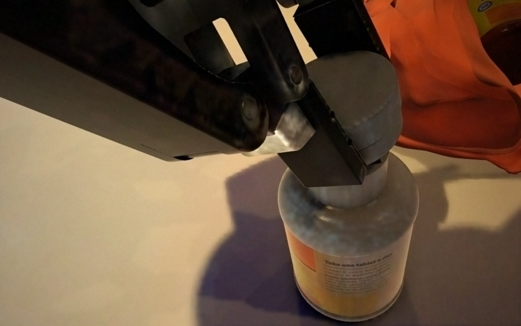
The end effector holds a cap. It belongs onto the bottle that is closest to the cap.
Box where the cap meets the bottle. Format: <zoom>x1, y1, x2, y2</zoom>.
<zoom>260, 40, 450, 230</zoom>
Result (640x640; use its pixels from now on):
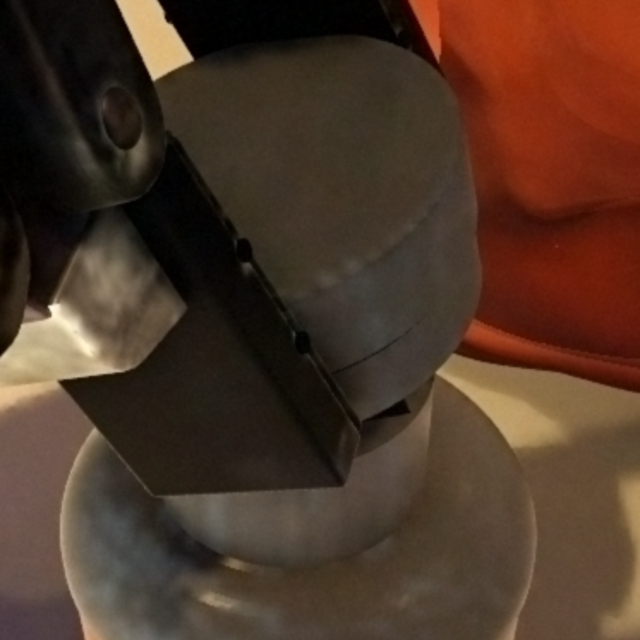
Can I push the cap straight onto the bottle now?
No. Tilt the cap's rear end 12 degrees right and 3 degrees farther from the camera, pivoting on its lower end. Then slide it straight on.
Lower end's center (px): (288, 298)
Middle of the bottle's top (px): (285, 361)
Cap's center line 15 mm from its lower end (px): (253, 192)
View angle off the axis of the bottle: 45 degrees
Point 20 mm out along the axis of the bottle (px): (282, 216)
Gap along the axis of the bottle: 8.5 mm
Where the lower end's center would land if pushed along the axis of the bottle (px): (289, 356)
